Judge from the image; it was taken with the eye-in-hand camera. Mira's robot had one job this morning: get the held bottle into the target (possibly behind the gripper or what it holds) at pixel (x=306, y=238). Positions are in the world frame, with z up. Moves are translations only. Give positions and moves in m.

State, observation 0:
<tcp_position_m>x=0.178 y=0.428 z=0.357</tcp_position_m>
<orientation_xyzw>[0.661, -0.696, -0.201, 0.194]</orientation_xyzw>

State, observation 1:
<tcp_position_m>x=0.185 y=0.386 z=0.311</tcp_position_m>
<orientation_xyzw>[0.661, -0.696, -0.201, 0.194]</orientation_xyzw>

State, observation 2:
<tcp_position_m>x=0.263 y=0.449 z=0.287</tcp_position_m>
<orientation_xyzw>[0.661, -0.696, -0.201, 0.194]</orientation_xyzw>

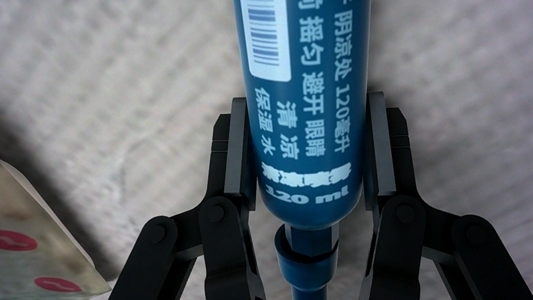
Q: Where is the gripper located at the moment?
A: x=0.263 y=0.449 z=0.287
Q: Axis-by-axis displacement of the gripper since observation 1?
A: x=0.078 y=0.063 z=-0.024
